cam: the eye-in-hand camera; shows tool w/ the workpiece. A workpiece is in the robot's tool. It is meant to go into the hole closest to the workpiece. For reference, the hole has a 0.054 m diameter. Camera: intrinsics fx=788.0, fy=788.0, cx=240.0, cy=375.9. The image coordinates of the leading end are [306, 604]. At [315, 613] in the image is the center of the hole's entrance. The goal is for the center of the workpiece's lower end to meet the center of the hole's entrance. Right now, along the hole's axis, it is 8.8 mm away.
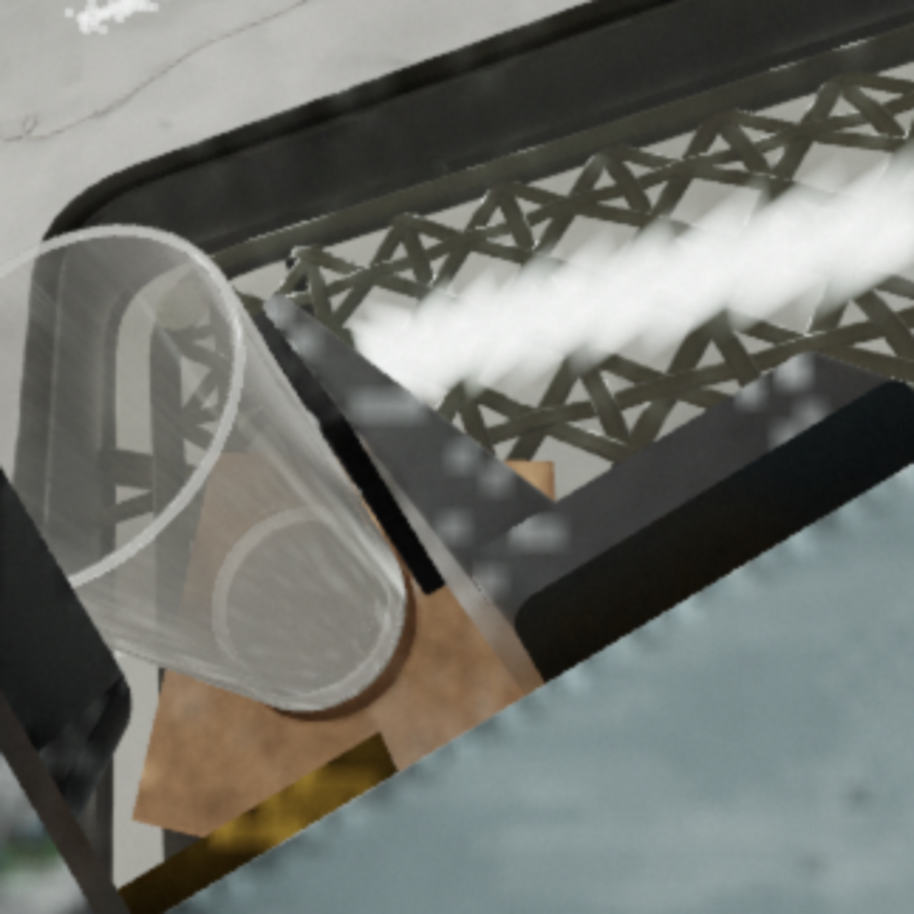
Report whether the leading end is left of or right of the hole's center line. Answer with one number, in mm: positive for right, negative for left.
0.0
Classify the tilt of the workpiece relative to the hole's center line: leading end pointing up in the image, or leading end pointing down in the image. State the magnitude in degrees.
Up, 2°
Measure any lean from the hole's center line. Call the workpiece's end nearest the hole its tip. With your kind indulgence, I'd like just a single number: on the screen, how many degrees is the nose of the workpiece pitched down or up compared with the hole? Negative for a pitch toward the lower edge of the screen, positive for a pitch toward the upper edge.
+2°
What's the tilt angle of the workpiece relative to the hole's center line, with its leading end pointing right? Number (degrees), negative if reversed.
1
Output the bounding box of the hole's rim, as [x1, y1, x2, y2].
[222, 519, 416, 721]
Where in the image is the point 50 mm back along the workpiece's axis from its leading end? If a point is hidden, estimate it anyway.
[237, 546]
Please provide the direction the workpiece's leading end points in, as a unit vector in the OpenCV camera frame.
[0.36, 0.47, 0.80]
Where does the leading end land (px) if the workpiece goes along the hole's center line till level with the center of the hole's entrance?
[315, 613]
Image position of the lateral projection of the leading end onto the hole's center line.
[306, 604]
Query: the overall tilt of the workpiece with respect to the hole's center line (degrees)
2°
